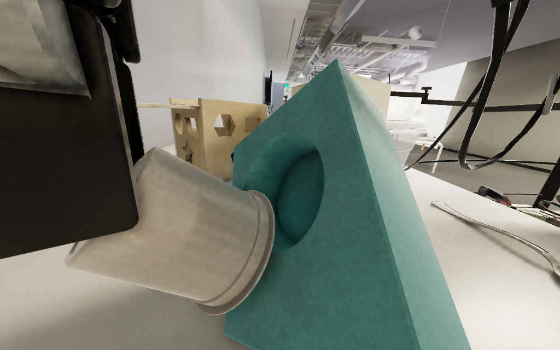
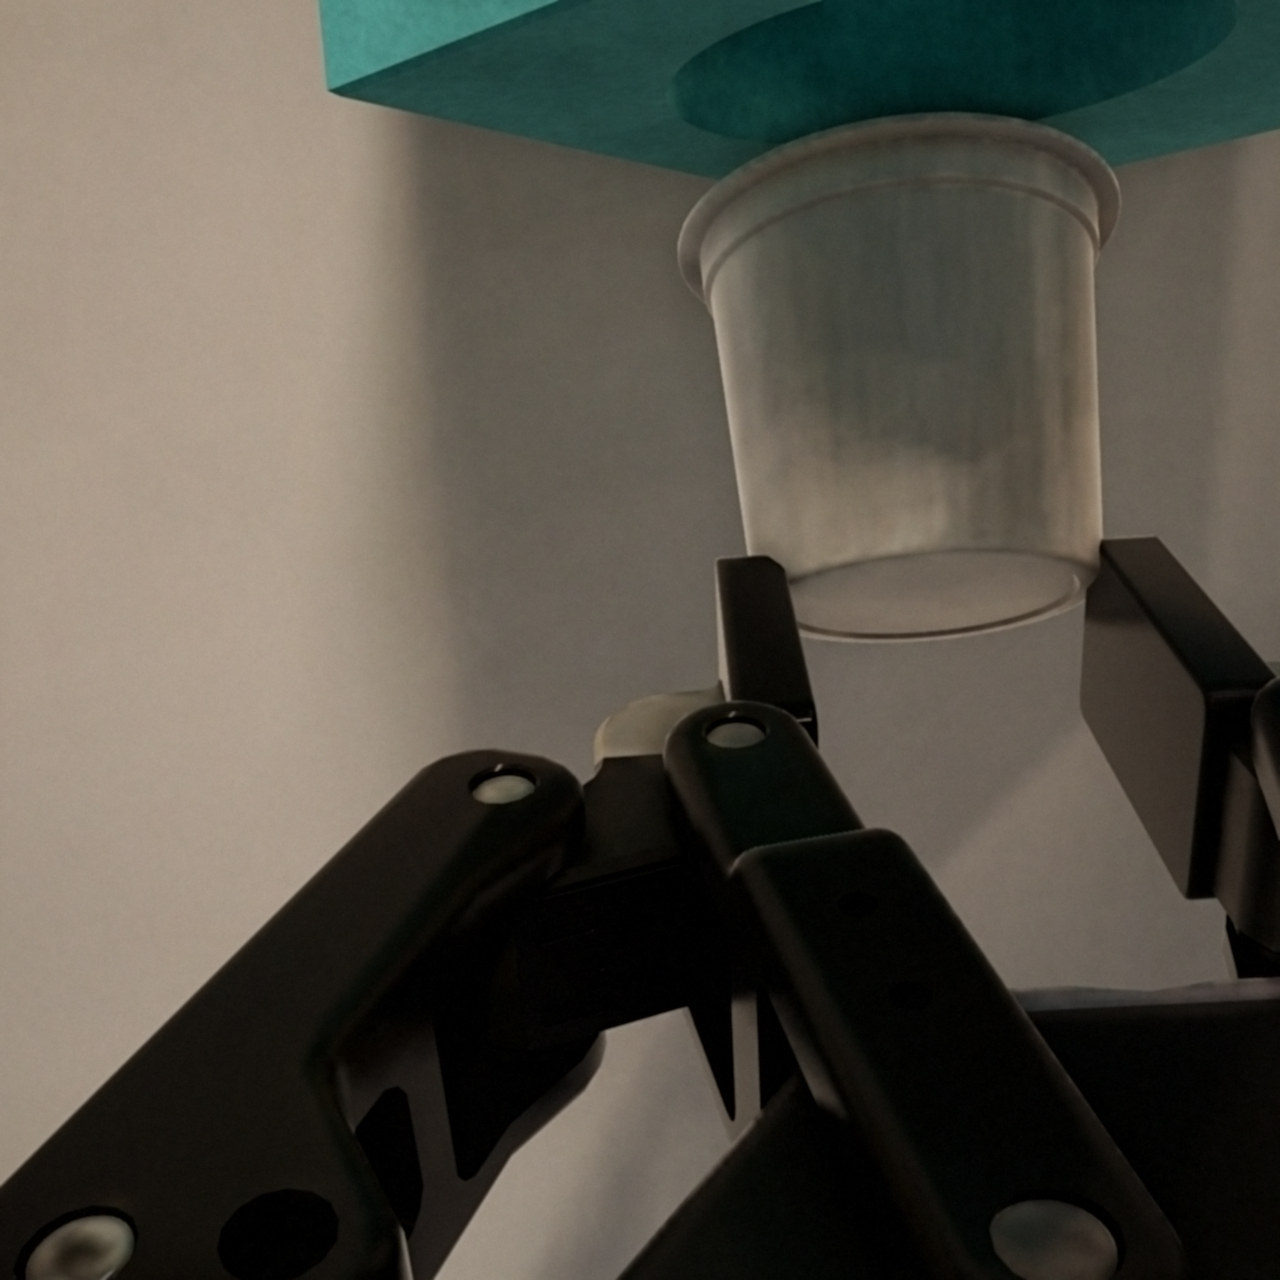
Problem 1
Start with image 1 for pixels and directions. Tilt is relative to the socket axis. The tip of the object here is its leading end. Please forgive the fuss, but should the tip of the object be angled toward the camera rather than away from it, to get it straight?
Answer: Yes

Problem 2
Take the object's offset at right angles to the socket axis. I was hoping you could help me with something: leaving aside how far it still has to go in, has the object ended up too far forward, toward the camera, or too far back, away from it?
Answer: back

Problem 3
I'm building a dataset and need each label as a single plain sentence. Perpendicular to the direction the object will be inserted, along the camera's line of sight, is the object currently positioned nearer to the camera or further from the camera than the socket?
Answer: It is positioned further from the camera.

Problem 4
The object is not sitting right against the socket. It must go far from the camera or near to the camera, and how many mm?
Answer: Near to the camera, by 12.2 mm.

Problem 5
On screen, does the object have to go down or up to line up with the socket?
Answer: Up

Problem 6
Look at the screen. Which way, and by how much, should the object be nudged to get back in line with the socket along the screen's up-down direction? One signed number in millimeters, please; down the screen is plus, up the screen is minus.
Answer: -25.5 mm

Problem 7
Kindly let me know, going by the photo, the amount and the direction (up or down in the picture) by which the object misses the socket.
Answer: Down, 25.5 mm

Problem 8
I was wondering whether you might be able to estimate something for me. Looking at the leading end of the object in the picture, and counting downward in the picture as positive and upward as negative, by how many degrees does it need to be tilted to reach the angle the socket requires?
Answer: -18°

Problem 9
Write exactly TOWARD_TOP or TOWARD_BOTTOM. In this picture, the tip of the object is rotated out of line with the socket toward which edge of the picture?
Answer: TOWARD_BOTTOM

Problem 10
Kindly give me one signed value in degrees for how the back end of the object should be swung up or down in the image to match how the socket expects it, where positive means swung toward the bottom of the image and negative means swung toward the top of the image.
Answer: +18°
